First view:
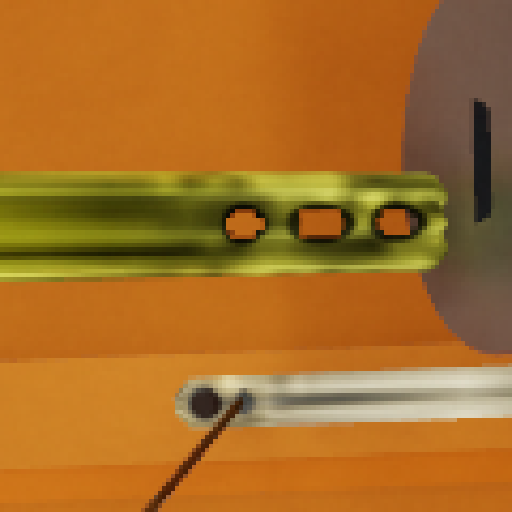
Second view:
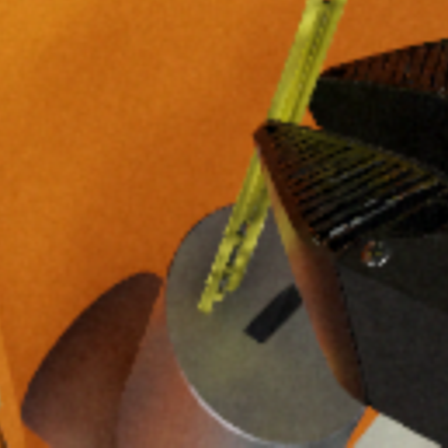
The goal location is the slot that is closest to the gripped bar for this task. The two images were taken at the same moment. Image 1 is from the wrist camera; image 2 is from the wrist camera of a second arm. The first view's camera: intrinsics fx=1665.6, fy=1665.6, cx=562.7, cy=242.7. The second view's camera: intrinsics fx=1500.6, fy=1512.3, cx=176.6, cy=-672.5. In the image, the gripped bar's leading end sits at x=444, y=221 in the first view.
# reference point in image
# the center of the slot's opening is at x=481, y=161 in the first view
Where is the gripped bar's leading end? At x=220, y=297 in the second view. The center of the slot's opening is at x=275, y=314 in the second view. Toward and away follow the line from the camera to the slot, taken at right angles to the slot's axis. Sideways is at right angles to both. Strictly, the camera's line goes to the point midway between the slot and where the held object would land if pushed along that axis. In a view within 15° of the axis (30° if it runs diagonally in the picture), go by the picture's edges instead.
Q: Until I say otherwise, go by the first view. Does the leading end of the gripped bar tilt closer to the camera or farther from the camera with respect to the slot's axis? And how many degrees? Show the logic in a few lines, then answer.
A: Leading end at x=444, y=221
50 mm back along its center line: x=75, y=226
If it were straight, that would be at x=77, y=230
The difference has a component of 2.4 px farther from the camera
At about 2.02 px/mm, that's 2.4 / 2.02 = 1.2 mm
Its tail end leans asin(1.2 / 50) = 1° that way, so its leading end points closer to the camera
Answer: closer, 1 deg

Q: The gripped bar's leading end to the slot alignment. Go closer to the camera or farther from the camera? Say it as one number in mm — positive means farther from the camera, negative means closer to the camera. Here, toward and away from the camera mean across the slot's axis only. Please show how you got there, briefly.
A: The first view: leading end at x=444, y=221, slot at x=481, y=161
The second view: leading end at x=220, y=297, slot at x=275, y=314
Let g be the gap along the axis, d the offset away from the first view's camera, and s the offset downward in the first view
s ≈ 8.1 mm
In the first view it looks 5.1 mm out along the axis: 0.89 g + 0.46 d - 0.01 s = 5.1
In the second view it looks -12.3 mm across the axis (right is positive): -0.94 d - 0.34 s = -12.3
Solving: g = 0.6 mm, d = 10.2 mm
Answer: -10.2

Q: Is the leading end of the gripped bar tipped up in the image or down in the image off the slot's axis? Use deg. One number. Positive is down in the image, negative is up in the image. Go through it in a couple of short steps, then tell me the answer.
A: Leading end at x=444, y=221
50 mm back along its center line: x=75, y=226
If it were straight, that would be at x=77, y=230
The difference has a component of 3.9 px up in the image
At about 8.13 px/mm, that's 3.9 / 8.13 = 0.5 mm
Its tail end leans asin(0.5 / 50) = 1° that way, so its leading end points down in the image
Answer: +1
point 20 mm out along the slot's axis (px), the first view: x=341, y=161
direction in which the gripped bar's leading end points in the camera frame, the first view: [0.88, -0.02, 0.48]
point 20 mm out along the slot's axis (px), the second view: x=295, y=267
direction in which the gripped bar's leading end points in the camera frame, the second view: [-0.19, 0.85, 0.48]
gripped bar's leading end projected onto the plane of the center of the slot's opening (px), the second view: x=219, y=299
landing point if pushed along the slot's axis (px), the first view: x=448, y=221
